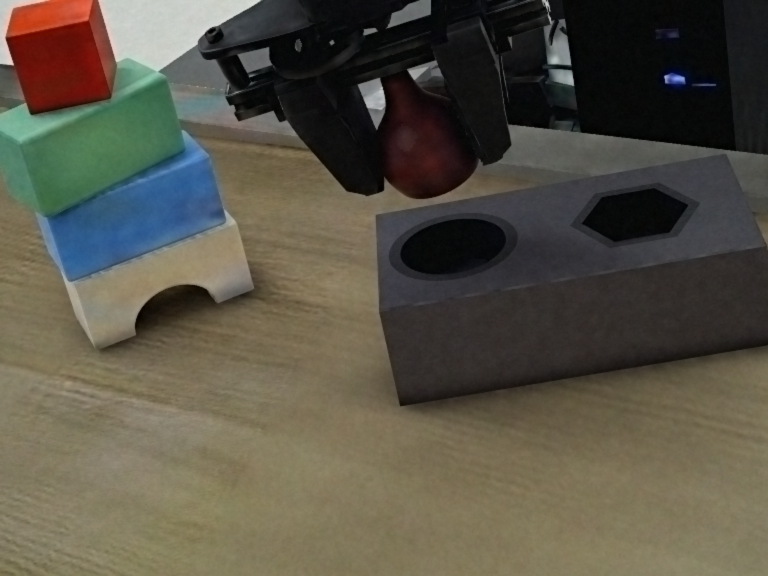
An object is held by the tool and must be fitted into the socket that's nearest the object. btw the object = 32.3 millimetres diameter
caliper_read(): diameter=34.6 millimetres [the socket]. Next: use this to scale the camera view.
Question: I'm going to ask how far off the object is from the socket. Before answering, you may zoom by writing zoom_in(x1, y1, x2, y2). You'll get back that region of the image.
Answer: zoom_in(270, 10, 630, 370)
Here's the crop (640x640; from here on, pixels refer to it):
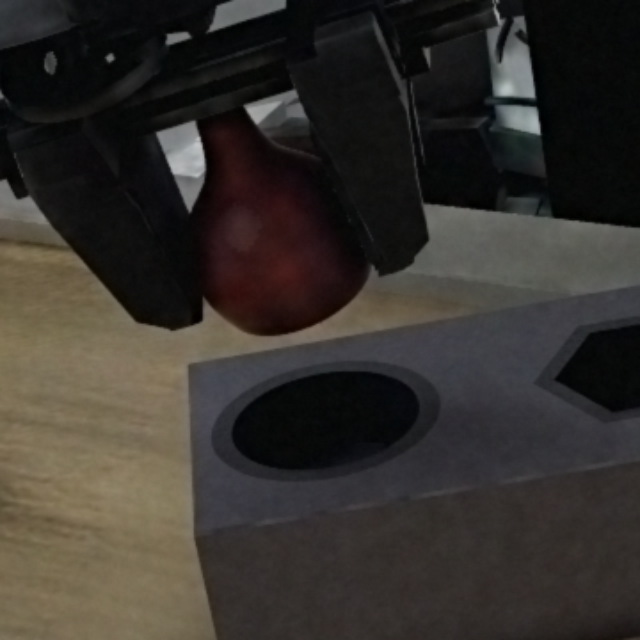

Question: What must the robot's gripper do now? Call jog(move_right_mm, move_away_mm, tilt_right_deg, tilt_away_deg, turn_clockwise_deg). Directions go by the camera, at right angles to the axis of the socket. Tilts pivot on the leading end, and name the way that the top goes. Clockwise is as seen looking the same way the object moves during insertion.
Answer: jog(0.2, 3.0, 12, 8, 0)
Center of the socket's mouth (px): [325, 419]
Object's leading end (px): [297, 282]
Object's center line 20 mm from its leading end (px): [257, 195]
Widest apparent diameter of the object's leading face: 165 px
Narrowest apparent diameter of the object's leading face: 93 px
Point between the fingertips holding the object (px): [290, 270]
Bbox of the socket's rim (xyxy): [231, 371, 419, 470]
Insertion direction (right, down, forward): [0.18, 0.84, 0.51]
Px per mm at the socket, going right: 5.5
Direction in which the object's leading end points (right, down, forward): [0.37, 0.71, 0.61]
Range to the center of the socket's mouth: 54.2 cm
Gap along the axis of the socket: 0.0299 m
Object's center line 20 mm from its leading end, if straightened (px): [278, 181]
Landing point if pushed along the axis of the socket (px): [325, 427]
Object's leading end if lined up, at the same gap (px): [297, 274]
